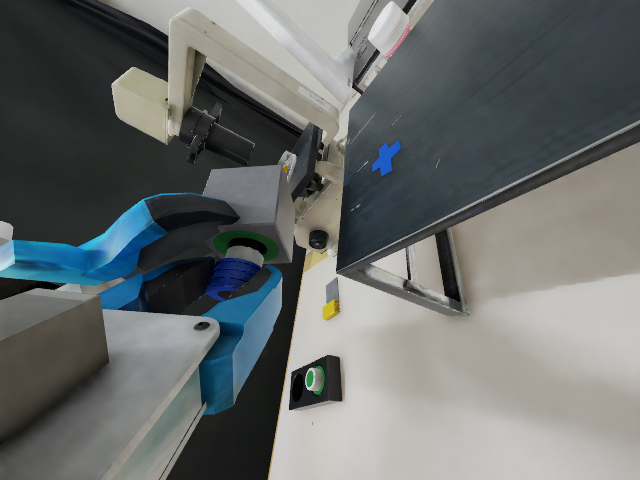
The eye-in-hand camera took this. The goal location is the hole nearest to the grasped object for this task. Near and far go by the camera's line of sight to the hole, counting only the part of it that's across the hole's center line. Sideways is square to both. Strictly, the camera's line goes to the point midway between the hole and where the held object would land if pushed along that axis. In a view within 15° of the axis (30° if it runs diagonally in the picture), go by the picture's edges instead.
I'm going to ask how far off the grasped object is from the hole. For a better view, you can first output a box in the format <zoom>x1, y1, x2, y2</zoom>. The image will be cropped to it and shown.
<zoom>180, 220, 280, 320</zoom>
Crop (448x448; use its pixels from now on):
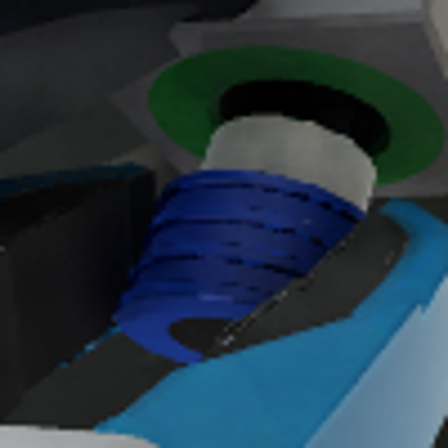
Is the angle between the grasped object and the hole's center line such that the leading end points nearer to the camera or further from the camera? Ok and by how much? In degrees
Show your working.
If it were straight, the grasped object would be seen about 63° from end-on
It's seen about 63° from end-on
Its rear end leans 63 - 63 = 0°
So: 0 degrees
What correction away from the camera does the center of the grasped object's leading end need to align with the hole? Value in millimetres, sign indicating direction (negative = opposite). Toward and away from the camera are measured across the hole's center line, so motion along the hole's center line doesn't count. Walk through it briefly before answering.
Leading end at (296, 156), hole at (300, 125)
Gap along the axis ≈ 7.1 mm
Pushed straight in, it lands at (301, 125)
Its miss has a component of 0.3 px nearer to the camera
Scale that way ≈ 2.36 px/mm
Offset = 0.3 / 2.36 = 0.1 mm
So: 0.1
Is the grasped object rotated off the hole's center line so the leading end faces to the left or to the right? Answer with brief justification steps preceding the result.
Leading end at (296, 156)
30 mm back along its center line: (252, 296)
If it were straight, that would be at (270, 299)
The difference has a component of 18.3 px to the left
At about 5.72 px/mm, that's 18.3 / 5.72 = 3.2 mm
Its rear end leans asin(3.2 / 30) = 6° that way, so its leading end points to the right
So: right
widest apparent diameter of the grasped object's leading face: 166 px
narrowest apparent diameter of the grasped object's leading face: 74 px
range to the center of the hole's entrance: 21.6 cm
